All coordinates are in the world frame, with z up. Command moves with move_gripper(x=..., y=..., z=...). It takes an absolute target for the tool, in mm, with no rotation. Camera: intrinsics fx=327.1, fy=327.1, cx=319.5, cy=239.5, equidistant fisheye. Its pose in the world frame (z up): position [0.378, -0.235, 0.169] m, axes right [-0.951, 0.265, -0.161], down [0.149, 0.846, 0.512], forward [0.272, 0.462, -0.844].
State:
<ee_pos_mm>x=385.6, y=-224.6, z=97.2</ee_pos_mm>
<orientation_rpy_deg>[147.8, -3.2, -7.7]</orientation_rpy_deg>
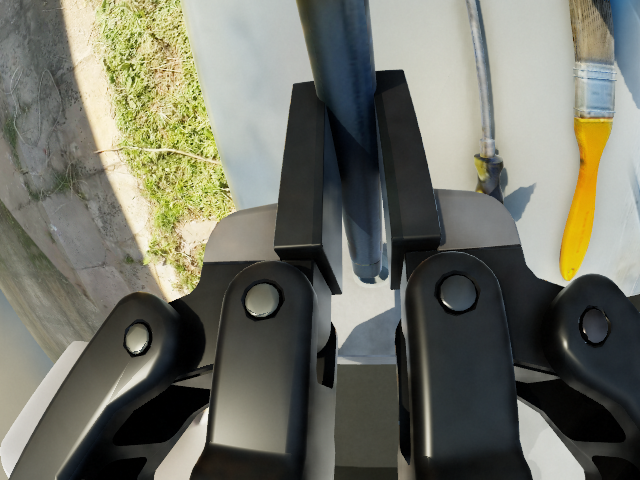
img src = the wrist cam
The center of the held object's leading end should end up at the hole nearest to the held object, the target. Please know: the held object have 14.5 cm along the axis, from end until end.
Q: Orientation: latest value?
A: [147.8, -3.2, -7.7]

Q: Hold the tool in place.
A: move_gripper(x=385.6, y=-224.6, z=97.2)

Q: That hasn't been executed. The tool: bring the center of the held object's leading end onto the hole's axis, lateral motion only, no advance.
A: move_gripper(x=383.8, y=-224.7, z=96.8)
